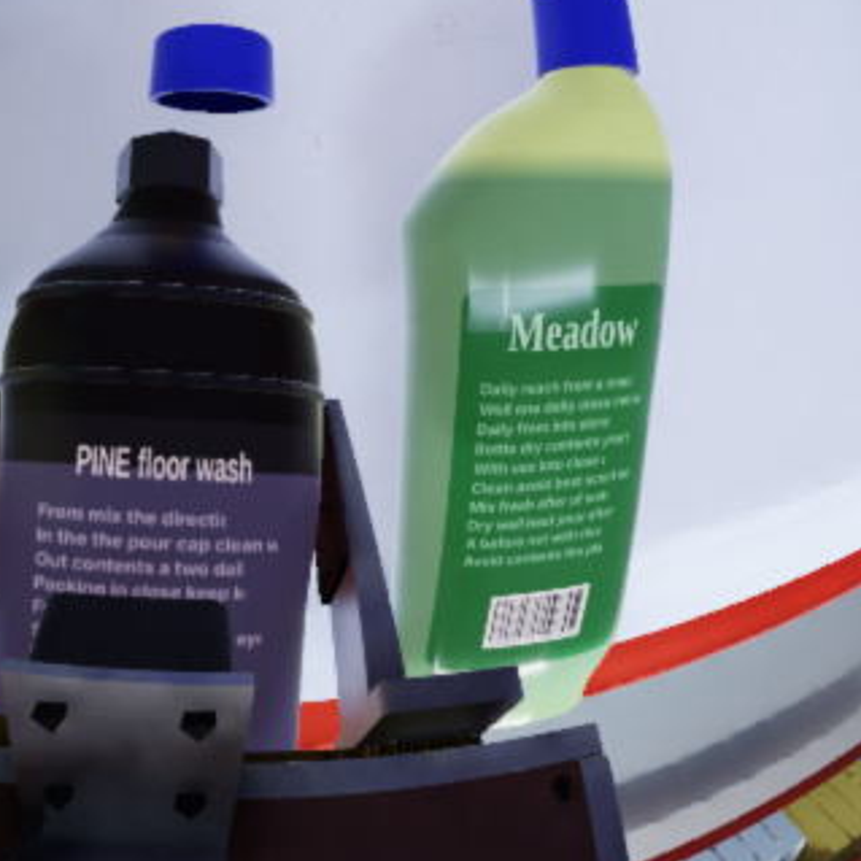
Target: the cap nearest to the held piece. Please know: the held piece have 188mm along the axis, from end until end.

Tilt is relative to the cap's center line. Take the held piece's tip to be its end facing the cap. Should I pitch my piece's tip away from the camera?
No.
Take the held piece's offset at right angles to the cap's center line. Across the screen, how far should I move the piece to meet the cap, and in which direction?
10 mm to the right
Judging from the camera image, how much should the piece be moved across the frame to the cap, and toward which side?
10 mm toward the right
